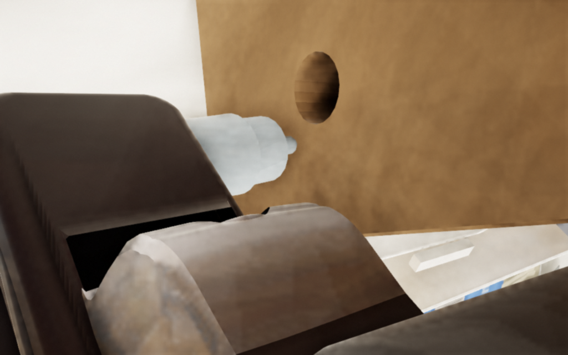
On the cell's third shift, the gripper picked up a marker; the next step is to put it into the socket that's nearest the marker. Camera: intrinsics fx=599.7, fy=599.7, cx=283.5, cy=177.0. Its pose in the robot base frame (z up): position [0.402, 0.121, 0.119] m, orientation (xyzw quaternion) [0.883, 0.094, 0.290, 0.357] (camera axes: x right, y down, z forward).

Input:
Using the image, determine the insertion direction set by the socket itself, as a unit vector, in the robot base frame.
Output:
[1.00, 0.00, 0.00]
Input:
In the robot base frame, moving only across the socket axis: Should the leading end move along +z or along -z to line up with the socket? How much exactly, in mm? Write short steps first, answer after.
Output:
Move toward the bottom of the picture ≈ -8.6 mm, along [0.00, -0.79, 0.61]
Move to the far side ≈ -2.2 mm, along [0.00, -0.61, -0.79]
z: -8.6 × 0.61 + -2.2 × -0.79 = -3.5 mm
=> -z, 3.5 mm
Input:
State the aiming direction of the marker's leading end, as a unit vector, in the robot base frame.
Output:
[0.98, -0.05, -0.21]
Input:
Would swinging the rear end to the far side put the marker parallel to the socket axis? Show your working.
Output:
Leading end at (294, 144)
10 mm back along its center line: (247, 151)
If it were straight, that would be at (238, 144)
The difference has a component of 7.3 px to the near side
At about 3.66 px/mm, that's 7.3 / 3.66 = 2.0 mm
Its rear end leans asin(2.0 / 10) = 12° that way, so its leading end points to the far side
=> yes
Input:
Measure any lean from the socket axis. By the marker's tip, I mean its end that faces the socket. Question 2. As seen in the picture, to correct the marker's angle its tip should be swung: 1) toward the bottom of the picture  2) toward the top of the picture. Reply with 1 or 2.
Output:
1
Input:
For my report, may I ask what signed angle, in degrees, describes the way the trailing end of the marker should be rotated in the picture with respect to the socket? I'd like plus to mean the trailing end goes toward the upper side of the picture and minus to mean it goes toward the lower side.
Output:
+5°
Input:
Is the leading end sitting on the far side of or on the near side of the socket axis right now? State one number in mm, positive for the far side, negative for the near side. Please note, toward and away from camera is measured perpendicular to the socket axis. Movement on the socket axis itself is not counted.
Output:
2.2
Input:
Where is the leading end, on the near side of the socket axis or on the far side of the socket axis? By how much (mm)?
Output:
far side, 2.2 mm
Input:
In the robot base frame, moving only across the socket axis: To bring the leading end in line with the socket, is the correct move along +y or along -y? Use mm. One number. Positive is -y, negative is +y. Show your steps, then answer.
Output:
Move toward the bottom of the picture ≈ -8.6 mm, along [0.00, -0.79, 0.61]
Move to the far side ≈ -2.2 mm, along [0.00, -0.61, -0.79]
y: -8.6 × -0.79 + -2.2 × -0.61 = 8.1 mm
=> -8.1
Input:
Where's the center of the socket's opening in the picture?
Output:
(315, 88)
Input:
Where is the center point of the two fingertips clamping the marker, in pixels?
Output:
(62, 167)
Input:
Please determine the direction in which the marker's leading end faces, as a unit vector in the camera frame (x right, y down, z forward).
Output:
[0.68, -0.15, 0.72]
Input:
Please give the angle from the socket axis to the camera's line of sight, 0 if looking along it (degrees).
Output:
52°
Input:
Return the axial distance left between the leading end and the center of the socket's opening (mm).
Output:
2.2 mm
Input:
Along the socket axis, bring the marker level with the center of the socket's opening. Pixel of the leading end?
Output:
(305, 143)
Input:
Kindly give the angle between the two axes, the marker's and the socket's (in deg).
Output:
13°
